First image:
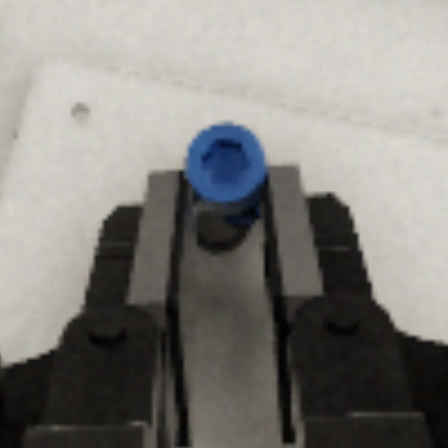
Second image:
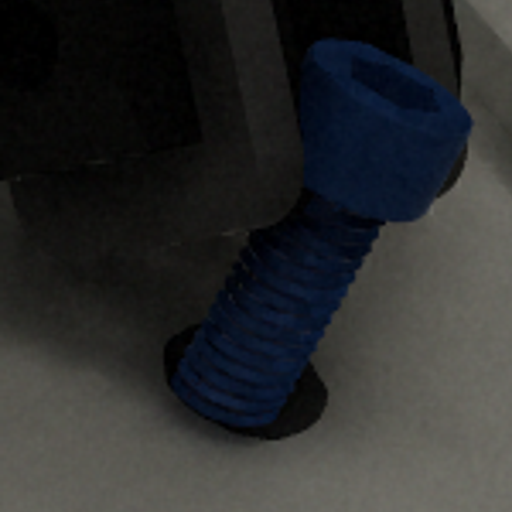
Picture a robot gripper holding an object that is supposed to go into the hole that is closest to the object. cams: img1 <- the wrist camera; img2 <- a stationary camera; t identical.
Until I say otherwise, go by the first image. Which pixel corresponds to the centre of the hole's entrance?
[217, 216]
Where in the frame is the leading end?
[241, 205]
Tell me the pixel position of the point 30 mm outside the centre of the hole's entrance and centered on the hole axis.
[234, 156]
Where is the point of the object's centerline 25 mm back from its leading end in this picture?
[225, 167]
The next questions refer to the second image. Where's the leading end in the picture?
[223, 397]
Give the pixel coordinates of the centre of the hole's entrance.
[246, 378]
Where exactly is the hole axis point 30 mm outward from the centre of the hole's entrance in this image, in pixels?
[389, 81]
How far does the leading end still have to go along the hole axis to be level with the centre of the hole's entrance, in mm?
1.2 mm
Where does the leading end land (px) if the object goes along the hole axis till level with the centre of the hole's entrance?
[218, 409]
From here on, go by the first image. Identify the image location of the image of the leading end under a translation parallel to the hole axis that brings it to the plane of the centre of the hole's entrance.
[240, 207]
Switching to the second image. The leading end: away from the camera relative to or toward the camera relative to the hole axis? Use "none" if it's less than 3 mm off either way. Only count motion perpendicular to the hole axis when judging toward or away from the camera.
Toward
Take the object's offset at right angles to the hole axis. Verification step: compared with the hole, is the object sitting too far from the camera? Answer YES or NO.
NO
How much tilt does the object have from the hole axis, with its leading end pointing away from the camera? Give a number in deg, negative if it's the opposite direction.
-12.7
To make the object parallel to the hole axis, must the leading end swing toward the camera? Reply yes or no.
No
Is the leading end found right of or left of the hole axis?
Left
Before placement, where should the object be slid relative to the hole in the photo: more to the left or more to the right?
It should be slid more to the right.
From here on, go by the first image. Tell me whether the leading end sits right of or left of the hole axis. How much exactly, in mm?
Right, 3.5 mm
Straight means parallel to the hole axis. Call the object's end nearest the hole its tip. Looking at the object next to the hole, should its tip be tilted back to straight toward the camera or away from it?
Its tip should be tilted back toward the camera.
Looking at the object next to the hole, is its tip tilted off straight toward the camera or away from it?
Its tip is tilted off away from the camera.
